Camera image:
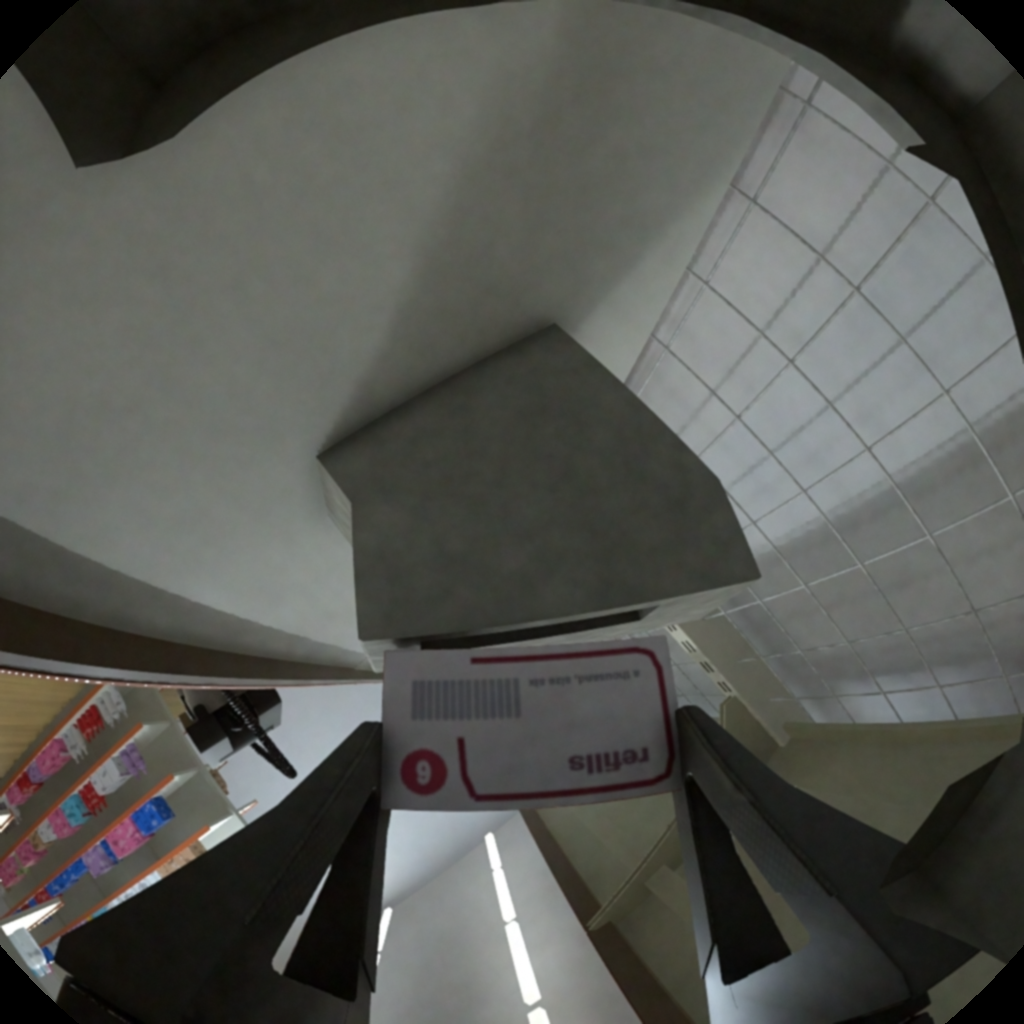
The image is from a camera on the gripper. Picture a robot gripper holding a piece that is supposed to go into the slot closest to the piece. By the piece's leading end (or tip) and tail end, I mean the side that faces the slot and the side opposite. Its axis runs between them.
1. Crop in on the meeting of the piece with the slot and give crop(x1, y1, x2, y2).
crop(240, 340, 780, 880)
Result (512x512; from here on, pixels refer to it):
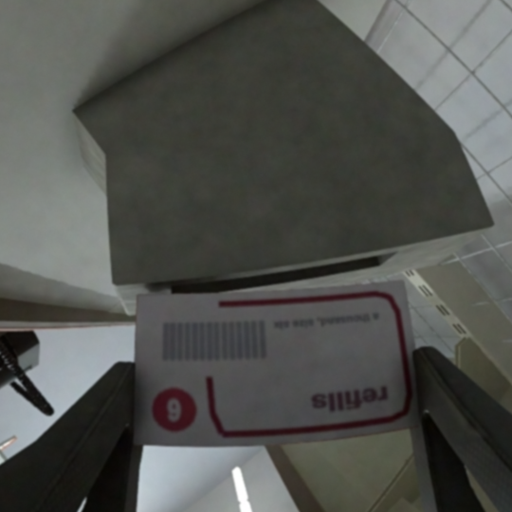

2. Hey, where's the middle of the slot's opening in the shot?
(288,276)

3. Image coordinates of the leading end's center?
(271,297)

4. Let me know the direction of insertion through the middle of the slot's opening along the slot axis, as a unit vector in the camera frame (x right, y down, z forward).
[-0.20, -0.85, 0.48]

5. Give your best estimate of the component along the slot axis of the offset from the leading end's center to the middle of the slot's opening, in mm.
7.4

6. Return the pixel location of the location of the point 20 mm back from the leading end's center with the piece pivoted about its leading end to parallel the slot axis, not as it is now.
(288,374)

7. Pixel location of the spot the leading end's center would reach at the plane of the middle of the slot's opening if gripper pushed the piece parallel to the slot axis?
(265,270)

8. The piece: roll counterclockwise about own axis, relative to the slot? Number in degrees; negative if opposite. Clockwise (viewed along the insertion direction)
10.4

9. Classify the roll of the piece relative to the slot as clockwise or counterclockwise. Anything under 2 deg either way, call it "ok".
counterclockwise

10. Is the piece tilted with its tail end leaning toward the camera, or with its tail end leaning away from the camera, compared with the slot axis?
toward

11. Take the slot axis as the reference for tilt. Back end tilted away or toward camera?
toward

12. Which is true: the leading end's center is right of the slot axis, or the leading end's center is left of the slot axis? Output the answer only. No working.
left

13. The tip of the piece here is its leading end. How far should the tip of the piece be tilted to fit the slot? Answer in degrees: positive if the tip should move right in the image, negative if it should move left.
-8.0°

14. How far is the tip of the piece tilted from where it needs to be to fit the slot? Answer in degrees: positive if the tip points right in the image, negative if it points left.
+8.0°

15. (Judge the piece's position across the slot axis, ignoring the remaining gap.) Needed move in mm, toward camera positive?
-12.8 mm

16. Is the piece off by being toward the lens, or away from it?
Toward the lens, 12.8 mm.
